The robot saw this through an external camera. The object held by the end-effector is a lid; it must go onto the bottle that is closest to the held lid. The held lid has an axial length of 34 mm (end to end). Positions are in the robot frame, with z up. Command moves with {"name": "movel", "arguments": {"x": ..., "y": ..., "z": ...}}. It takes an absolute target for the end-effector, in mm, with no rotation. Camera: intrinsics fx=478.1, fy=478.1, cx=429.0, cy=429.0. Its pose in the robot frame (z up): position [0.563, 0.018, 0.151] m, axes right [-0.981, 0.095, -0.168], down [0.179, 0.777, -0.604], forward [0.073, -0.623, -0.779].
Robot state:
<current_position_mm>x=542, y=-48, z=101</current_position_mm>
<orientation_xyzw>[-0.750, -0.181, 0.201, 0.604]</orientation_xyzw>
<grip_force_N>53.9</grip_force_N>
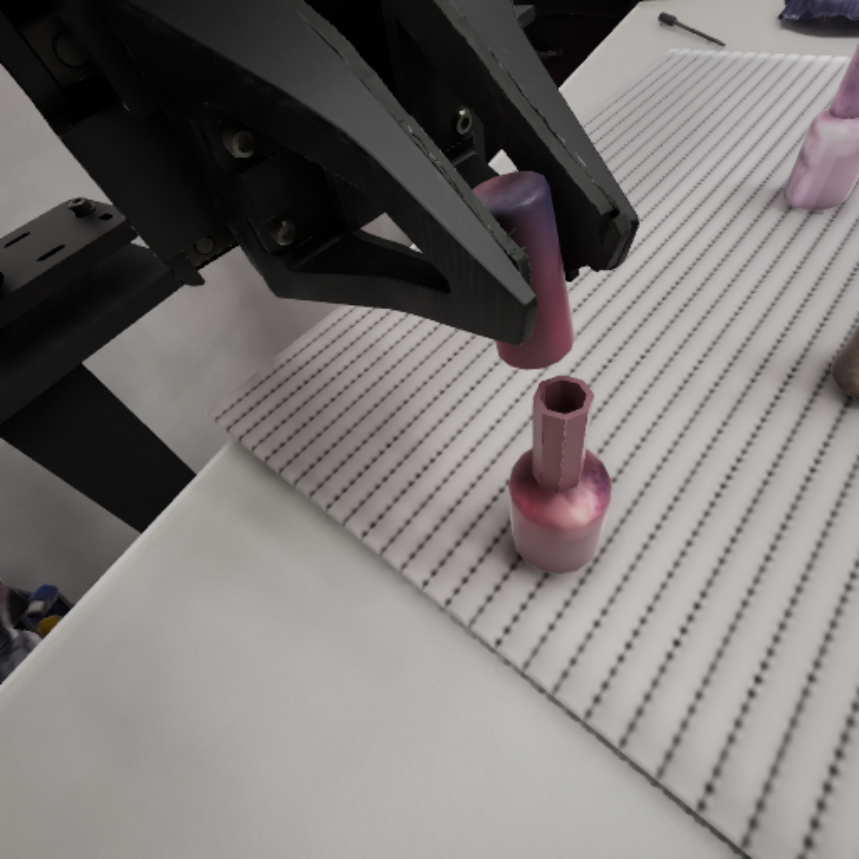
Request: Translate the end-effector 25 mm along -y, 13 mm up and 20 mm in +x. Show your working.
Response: Now at x=542, y=-48, z=101
Move by x=20, y=-25, z=13
x: 542 + 20 = 562
y: -48 - 25 = -73
z: 101 + 13 = 114
=> {"name": "movel", "arguments": {"x": 562, "y": -73, "z": 114}}
